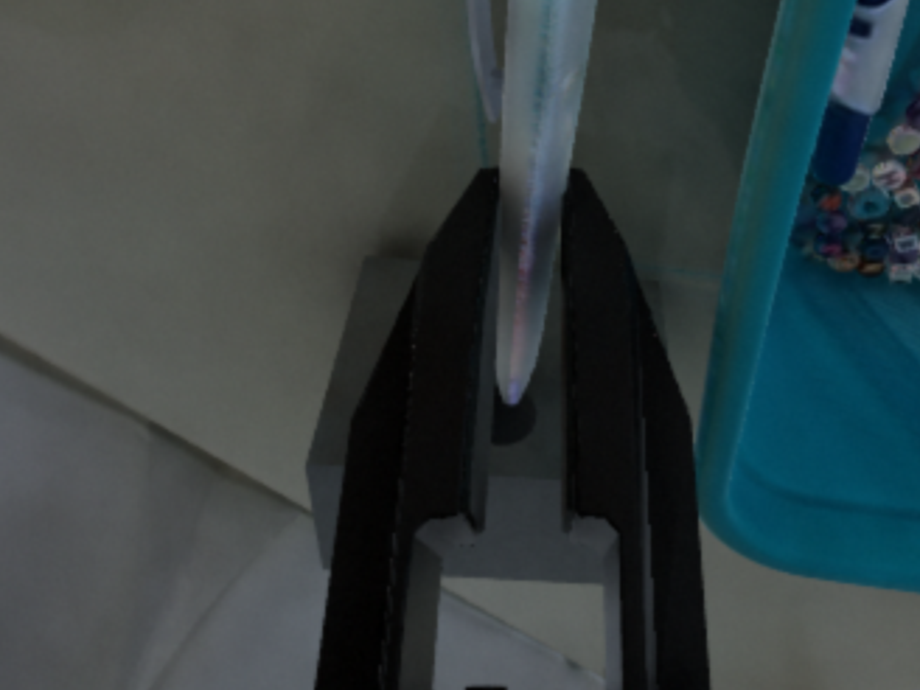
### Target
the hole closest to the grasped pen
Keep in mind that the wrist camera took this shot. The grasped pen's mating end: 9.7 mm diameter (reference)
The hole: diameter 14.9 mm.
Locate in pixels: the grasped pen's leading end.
(511, 398)
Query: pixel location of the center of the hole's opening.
(502, 414)
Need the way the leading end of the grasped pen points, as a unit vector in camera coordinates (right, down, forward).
[-0.11, 0.70, 0.71]
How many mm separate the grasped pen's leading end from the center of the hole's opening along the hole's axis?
2.2 mm
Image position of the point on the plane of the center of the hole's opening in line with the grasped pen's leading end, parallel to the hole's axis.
(510, 404)
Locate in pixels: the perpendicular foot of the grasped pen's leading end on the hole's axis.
(502, 408)
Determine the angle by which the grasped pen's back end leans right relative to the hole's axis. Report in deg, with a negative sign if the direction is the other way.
-1
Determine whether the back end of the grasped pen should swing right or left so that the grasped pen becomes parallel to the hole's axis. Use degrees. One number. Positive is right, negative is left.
+1
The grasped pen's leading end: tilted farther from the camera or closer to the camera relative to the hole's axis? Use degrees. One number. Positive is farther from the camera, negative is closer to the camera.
+6
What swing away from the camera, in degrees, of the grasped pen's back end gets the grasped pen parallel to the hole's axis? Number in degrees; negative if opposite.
+6
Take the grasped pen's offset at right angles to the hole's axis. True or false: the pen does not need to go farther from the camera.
True
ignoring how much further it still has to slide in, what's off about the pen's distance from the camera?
it's too far
